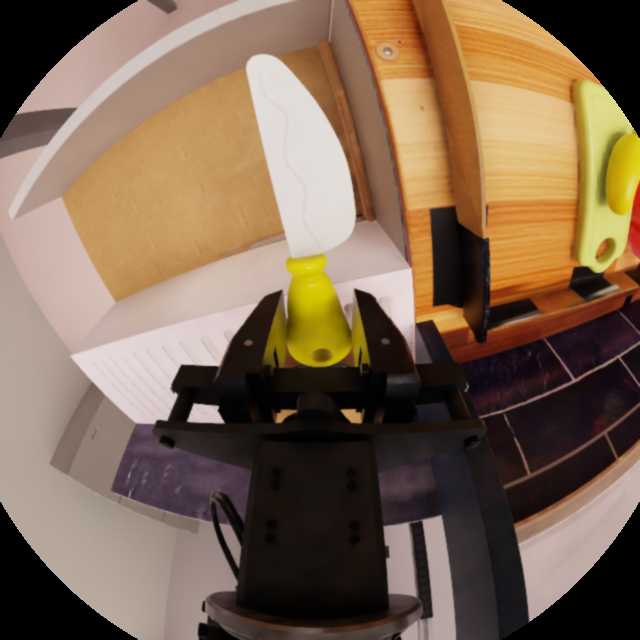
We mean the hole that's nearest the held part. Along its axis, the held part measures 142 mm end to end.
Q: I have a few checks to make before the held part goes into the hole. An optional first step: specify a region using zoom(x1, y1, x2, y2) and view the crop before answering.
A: zoom(110, 110, 450, 450)
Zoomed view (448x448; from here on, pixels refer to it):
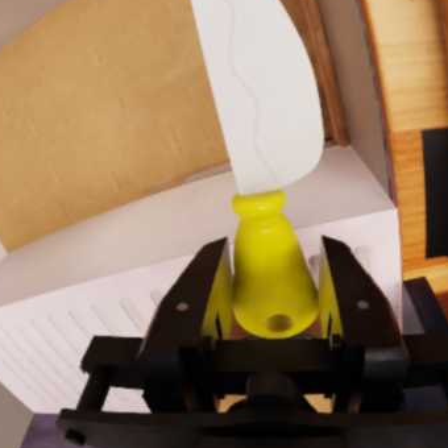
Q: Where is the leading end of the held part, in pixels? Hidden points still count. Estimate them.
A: x=280, y=333
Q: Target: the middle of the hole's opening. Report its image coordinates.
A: x=275, y=350
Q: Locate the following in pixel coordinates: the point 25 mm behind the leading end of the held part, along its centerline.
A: x=273, y=283
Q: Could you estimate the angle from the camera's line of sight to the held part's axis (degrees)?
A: 45
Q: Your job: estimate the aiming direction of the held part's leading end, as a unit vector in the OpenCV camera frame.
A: [0.11, 0.81, 0.58]
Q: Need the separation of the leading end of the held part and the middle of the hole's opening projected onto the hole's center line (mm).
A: 3
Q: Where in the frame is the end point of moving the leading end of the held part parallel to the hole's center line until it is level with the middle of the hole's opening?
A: x=280, y=337
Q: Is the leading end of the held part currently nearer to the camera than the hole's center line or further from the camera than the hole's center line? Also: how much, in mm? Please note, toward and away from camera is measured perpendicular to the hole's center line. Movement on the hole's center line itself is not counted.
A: 6 mm further
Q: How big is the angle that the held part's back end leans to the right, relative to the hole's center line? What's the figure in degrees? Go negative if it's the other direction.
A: -4
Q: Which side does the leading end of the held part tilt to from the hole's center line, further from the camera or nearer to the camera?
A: Nearer
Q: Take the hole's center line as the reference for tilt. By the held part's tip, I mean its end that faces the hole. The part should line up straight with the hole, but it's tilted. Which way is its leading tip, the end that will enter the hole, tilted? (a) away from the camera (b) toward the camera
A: b
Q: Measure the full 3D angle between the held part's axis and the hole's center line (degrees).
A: 4
